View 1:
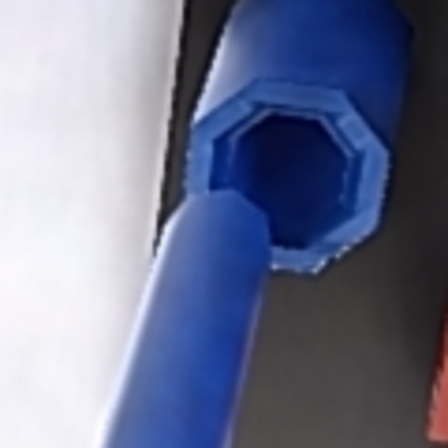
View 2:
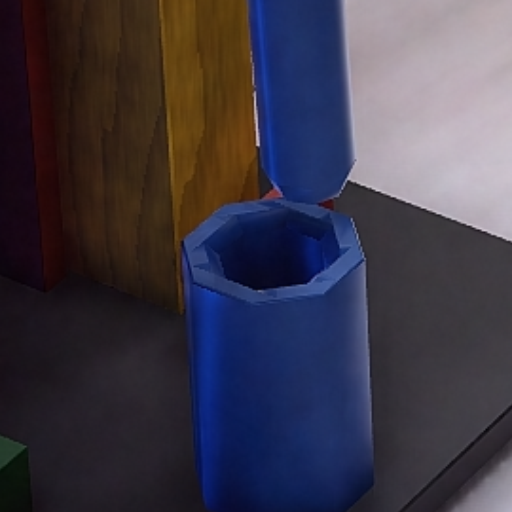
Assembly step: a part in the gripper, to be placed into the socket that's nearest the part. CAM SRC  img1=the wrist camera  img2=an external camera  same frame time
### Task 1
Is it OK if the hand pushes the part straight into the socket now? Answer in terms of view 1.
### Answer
No. Move the part 4.2 mm to the right and 1.8 mm toward the viewer. Then slide it straight in.
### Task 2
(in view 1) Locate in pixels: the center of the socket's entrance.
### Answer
(284, 177)
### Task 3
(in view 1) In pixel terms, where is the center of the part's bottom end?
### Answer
(222, 225)
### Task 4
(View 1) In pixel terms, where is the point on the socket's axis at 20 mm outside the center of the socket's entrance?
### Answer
(258, 275)
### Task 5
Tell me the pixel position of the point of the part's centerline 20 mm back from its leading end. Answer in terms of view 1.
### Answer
(195, 326)
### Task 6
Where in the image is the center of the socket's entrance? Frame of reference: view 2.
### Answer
(272, 248)
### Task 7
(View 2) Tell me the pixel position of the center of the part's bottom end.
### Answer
(311, 185)
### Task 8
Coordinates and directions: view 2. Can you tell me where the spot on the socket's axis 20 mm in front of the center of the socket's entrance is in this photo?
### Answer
(263, 89)
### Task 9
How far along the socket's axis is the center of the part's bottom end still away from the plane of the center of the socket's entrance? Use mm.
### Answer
8.9 mm
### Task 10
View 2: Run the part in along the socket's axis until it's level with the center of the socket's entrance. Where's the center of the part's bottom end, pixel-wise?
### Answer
(314, 255)
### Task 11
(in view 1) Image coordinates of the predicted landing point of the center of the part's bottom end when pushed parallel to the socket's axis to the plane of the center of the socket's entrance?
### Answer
(234, 184)
